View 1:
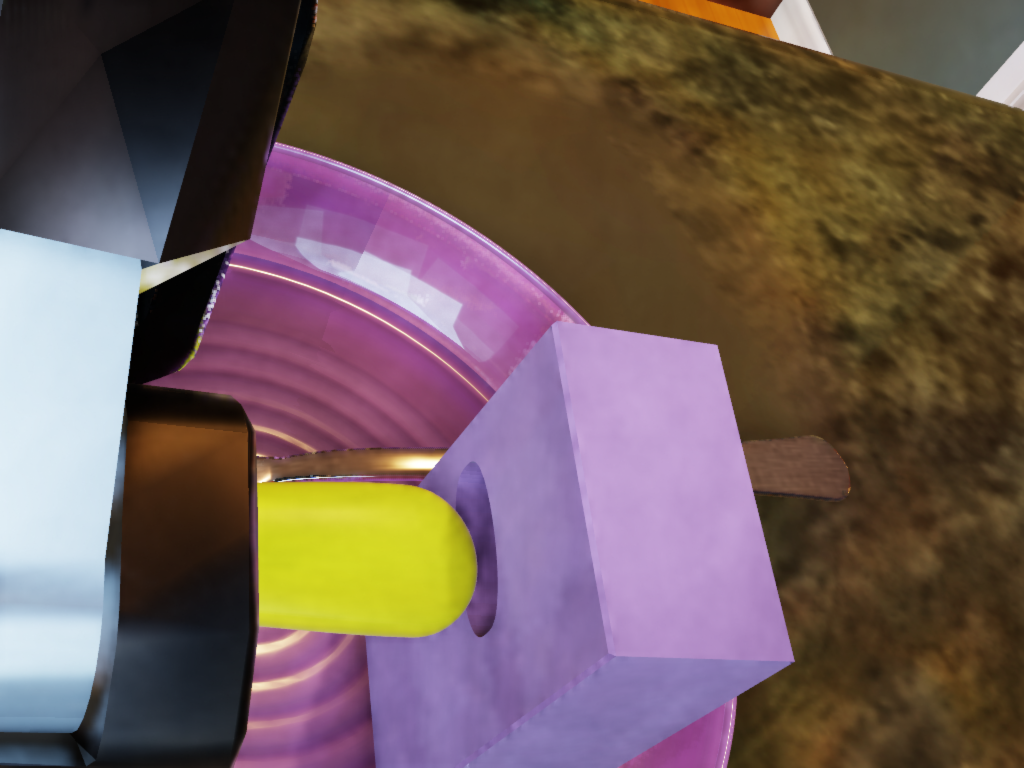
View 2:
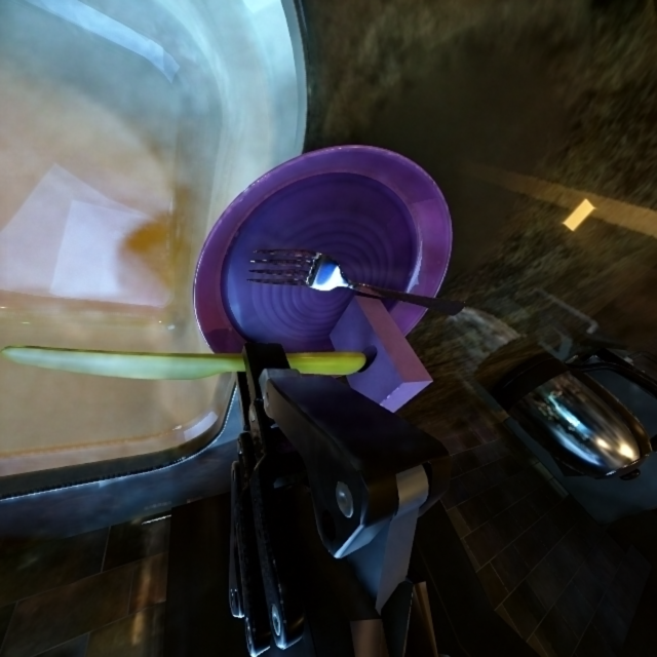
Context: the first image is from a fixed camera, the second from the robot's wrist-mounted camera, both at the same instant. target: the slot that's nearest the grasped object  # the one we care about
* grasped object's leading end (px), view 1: (474, 561)
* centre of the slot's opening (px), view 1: (475, 547)
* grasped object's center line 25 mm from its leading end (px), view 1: (310, 554)
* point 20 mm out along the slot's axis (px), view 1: (349, 538)
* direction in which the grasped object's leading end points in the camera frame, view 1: [0.91, 0.10, 0.41]
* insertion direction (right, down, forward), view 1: [0.90, 0.11, 0.43]
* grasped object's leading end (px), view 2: (363, 363)
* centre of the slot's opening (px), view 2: (365, 358)
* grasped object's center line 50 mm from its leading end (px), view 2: (300, 362)
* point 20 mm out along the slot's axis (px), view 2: (343, 358)
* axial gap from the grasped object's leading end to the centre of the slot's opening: 1 mm
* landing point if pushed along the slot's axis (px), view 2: (364, 363)
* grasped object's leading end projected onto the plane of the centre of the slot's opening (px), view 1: (483, 562)

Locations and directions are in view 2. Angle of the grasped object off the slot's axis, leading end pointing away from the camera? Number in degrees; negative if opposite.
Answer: -1

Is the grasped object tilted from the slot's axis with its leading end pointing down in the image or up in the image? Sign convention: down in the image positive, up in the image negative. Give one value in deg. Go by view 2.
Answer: 1

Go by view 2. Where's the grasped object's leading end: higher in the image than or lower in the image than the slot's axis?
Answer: lower

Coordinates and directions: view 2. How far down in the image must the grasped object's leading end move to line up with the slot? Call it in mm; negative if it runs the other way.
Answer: -3

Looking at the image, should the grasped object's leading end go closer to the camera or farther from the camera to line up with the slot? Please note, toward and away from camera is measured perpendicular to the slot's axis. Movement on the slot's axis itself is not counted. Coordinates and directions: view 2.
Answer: closer

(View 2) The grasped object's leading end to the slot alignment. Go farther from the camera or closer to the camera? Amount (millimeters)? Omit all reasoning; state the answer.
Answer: closer, 2 mm
